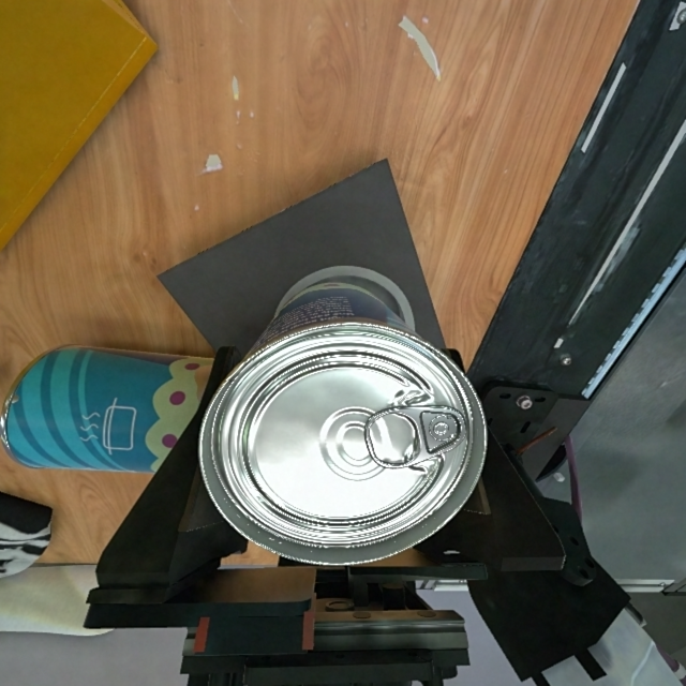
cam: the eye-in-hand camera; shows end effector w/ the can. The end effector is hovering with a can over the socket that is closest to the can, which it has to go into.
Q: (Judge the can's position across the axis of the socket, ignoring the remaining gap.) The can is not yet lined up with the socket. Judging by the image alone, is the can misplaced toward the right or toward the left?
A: Toward the left
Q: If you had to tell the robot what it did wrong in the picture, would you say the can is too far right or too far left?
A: I'd say it's too far left.
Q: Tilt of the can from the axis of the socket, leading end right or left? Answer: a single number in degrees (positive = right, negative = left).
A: -1
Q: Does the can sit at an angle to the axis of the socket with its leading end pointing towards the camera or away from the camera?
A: away
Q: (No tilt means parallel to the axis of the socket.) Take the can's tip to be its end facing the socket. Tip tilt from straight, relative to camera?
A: 11° away from the camera.
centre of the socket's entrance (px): (344, 337)
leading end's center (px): (334, 345)
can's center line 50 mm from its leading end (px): (338, 376)
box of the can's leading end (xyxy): [271, 282, 396, 402]
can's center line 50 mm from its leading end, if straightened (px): (337, 393)
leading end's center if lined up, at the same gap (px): (345, 343)
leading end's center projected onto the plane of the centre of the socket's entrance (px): (334, 339)
